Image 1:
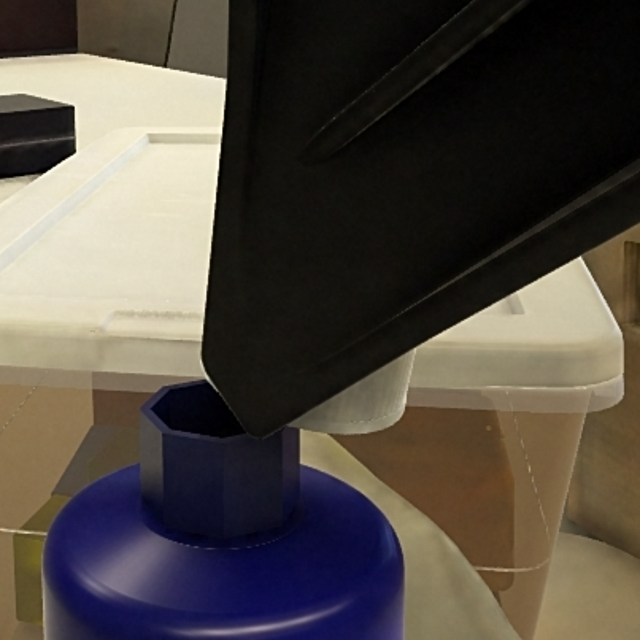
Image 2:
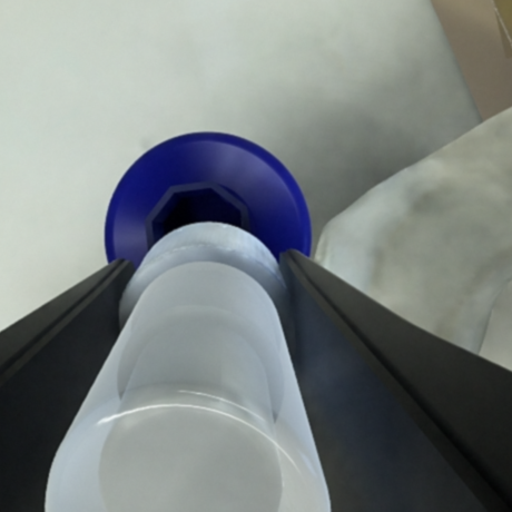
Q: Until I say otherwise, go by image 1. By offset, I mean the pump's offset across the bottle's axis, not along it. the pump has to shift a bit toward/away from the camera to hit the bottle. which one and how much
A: away, 2.4 mm
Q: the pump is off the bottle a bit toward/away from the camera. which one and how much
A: toward, 2.4 mm
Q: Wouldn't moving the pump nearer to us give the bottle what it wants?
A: No
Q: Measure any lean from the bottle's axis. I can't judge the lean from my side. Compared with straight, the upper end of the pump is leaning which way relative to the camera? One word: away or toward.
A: toward
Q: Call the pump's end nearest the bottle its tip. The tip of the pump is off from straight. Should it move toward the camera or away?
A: toward
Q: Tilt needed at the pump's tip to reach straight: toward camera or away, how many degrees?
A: Toward, 3°
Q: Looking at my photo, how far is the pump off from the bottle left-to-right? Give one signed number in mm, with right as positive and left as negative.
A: +11.3 mm
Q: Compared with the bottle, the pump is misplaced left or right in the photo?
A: Right
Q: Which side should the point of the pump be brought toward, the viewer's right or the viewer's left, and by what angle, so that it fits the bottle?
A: The viewer's right, 11°
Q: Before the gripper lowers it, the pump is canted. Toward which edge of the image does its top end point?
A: Right
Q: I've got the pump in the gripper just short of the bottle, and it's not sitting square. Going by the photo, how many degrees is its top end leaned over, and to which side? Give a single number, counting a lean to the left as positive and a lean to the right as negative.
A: -11°
